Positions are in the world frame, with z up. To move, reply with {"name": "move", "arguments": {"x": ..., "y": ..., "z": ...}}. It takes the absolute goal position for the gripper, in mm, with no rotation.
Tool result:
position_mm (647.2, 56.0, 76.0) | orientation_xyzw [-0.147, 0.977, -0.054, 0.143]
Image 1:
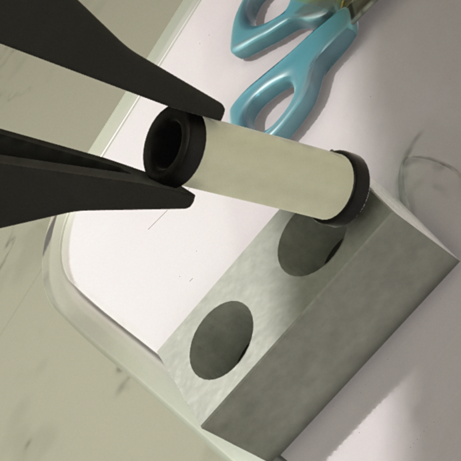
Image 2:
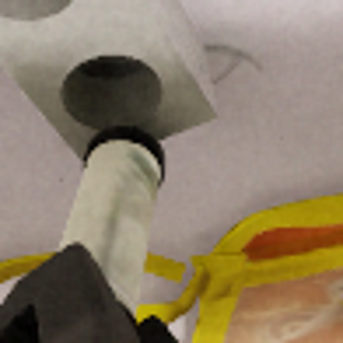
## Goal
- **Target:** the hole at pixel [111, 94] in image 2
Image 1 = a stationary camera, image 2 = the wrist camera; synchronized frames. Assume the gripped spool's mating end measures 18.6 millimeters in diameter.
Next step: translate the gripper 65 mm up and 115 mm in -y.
{"name": "move", "arguments": {"x": 647.2, "y": -59.0, "z": 141.0}}

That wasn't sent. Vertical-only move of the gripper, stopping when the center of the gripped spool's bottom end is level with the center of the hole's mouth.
{"name": "move", "arguments": {"x": 647.2, "y": 56.0, "z": 70.6}}

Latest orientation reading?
[-0.147, 0.977, -0.054, 0.143]
